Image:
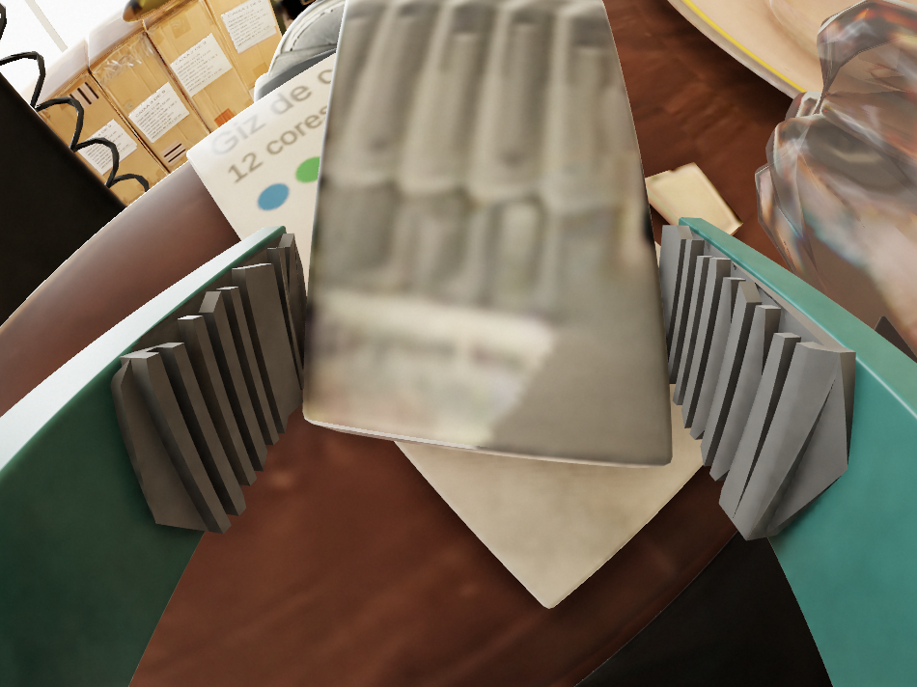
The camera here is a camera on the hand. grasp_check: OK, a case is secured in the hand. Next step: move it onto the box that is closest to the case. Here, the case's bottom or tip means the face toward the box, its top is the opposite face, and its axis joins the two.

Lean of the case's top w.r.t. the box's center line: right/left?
left
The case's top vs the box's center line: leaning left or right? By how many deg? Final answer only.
left, 2 degrees
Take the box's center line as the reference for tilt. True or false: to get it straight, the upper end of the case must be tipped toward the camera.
False
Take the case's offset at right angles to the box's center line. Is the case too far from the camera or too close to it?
Too close to the camera, by 13 mm.
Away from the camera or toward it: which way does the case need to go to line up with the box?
away
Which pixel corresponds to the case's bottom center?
(483, 209)
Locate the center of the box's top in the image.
(429, 228)
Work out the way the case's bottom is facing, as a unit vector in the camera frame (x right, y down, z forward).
[0.07, 0.20, 0.98]
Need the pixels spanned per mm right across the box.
4.0
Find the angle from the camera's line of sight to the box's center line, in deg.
34 degrees
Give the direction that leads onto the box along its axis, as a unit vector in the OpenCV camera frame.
[0.06, 0.38, 0.92]
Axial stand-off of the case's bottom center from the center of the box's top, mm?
24 mm
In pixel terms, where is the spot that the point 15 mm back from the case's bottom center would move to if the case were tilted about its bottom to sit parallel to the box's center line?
(481, 160)
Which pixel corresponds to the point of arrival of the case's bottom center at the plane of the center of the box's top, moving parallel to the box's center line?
(486, 266)
